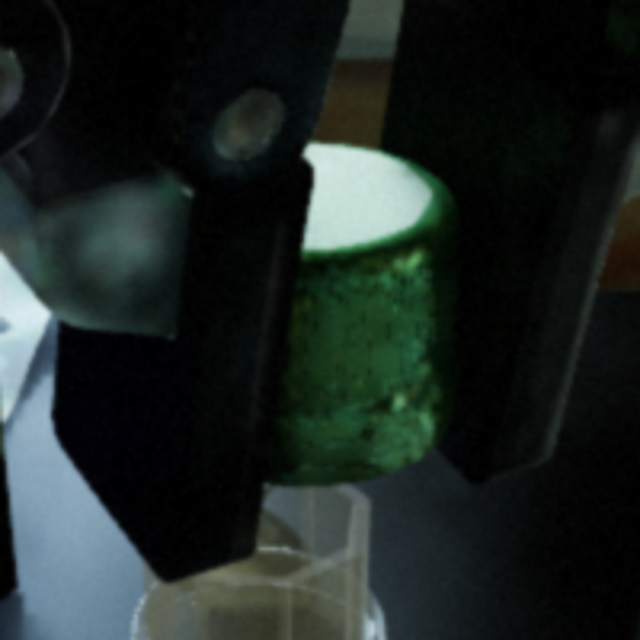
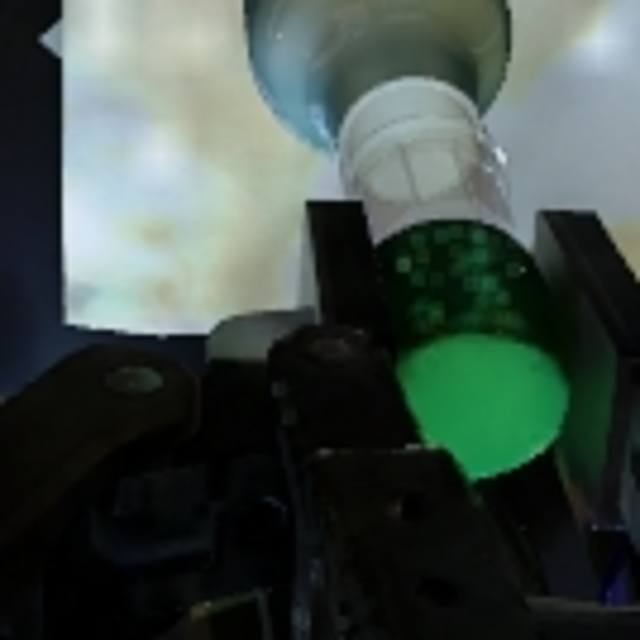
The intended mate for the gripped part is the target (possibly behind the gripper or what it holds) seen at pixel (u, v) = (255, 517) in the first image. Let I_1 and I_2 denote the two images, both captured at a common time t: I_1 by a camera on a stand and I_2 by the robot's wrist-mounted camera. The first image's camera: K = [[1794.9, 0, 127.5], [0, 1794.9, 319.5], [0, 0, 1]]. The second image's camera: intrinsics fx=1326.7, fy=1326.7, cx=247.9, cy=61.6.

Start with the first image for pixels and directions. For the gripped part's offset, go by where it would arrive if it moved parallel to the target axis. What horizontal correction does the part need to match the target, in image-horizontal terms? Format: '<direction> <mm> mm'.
left 4 mm
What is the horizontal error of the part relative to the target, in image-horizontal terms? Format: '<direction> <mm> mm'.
right 4 mm
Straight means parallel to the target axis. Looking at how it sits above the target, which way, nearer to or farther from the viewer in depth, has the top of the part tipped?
Away from the viewer
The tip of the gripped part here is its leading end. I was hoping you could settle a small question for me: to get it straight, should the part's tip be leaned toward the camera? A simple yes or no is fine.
No
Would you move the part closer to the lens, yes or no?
No
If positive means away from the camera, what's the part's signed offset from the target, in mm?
-1 mm
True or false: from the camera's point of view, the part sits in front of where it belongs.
True
